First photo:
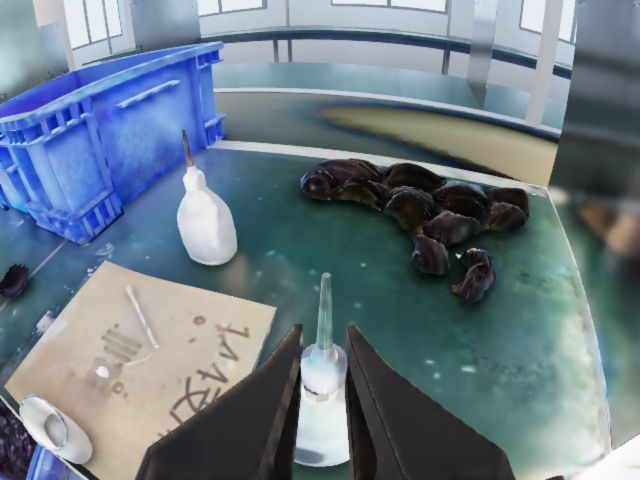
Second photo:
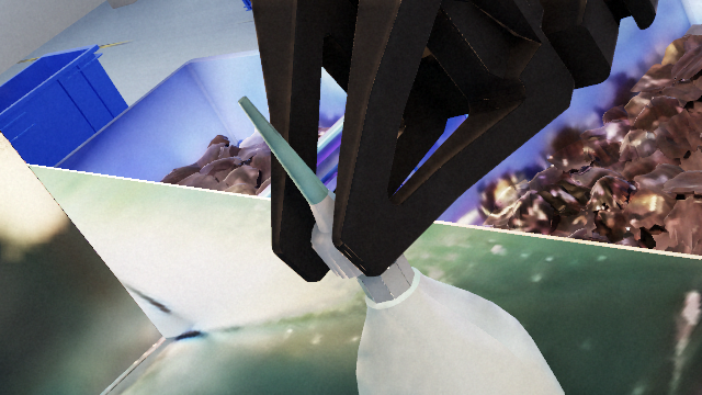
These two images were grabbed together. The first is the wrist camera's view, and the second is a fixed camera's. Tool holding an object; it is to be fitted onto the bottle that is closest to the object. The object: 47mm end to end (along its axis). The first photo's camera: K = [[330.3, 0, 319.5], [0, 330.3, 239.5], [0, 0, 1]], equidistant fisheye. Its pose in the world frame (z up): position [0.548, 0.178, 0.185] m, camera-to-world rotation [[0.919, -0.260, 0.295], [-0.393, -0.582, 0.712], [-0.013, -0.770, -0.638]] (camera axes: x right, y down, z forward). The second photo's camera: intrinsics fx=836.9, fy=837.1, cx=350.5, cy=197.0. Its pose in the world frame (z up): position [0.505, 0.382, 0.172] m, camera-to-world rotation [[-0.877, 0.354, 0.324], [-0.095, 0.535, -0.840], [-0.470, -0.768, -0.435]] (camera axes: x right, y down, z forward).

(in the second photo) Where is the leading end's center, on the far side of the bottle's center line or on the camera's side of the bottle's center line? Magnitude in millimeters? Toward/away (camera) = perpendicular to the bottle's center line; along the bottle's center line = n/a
1 mm to the far side
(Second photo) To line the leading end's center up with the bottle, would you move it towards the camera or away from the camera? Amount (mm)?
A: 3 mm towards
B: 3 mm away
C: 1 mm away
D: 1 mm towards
D
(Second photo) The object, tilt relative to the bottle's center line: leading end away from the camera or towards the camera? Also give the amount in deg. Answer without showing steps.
4° away
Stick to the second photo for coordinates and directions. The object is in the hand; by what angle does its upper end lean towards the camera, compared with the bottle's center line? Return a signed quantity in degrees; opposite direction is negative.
4
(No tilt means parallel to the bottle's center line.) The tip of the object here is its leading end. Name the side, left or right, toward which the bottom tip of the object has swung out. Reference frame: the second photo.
right
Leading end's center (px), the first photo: (323, 375)
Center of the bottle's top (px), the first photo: (318, 380)
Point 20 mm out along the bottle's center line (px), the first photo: (317, 352)
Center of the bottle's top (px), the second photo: (376, 260)
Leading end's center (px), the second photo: (362, 252)
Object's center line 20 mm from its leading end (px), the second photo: (314, 191)
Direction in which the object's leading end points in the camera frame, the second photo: [0.53, 0.69, 0.49]
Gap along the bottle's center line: 3 mm
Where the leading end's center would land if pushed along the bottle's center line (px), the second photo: (369, 262)
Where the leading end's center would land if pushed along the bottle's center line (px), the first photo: (323, 379)
